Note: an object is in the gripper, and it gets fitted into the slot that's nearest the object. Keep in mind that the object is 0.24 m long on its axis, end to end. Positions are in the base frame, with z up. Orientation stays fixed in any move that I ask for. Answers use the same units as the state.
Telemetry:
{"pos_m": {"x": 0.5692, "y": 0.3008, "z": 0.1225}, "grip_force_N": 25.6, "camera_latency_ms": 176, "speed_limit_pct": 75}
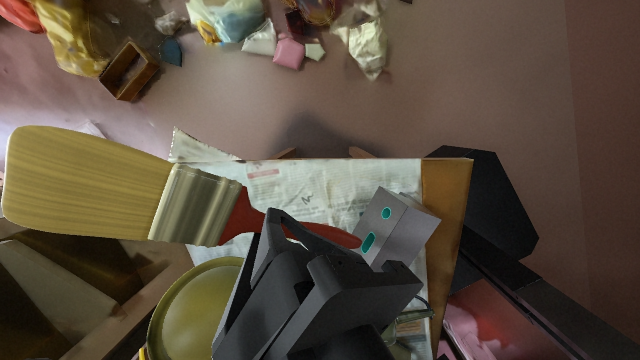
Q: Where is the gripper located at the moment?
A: {"x": 0.5692, "y": 0.3008, "z": 0.1225}
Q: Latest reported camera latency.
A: 176 ms
